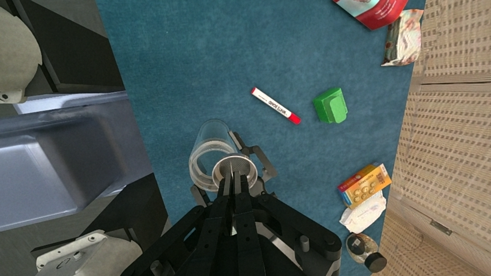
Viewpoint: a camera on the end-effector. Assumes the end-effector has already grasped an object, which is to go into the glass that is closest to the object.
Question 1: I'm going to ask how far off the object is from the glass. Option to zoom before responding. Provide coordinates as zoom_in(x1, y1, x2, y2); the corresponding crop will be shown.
zoom_in(150, 80, 310, 240)
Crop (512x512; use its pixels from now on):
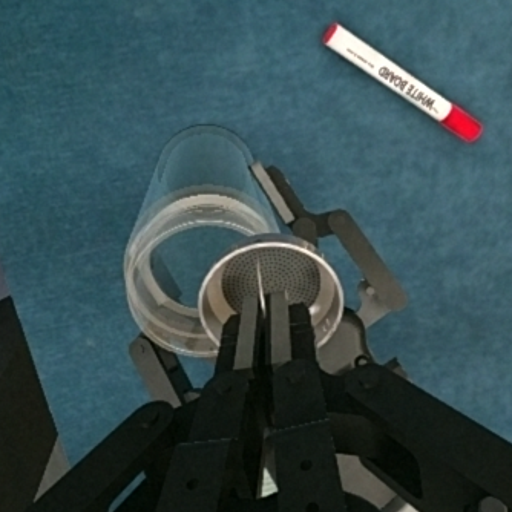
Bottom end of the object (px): [271, 283]
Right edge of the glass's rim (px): [276, 279]
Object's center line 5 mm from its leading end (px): [271, 290]
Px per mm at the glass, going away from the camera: 2.3
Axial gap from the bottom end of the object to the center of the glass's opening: 13 mm
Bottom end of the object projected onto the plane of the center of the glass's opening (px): [267, 268]
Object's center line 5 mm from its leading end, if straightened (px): [273, 289]
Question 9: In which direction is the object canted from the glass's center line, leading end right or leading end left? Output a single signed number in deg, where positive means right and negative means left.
7
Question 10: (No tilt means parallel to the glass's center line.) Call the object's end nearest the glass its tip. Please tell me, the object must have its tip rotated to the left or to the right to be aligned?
To the left.
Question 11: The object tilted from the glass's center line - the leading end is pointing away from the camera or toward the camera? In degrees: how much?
6° toward
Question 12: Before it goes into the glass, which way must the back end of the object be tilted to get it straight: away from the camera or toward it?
The back end must be tilted 6° toward the camera.
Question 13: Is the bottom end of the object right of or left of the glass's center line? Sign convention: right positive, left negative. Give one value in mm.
25
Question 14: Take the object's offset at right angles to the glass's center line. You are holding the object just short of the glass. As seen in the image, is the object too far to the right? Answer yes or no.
Yes
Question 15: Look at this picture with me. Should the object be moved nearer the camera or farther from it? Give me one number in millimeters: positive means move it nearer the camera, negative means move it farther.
-6 mm
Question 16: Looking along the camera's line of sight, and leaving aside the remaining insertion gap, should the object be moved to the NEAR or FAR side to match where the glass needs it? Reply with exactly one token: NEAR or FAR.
FAR
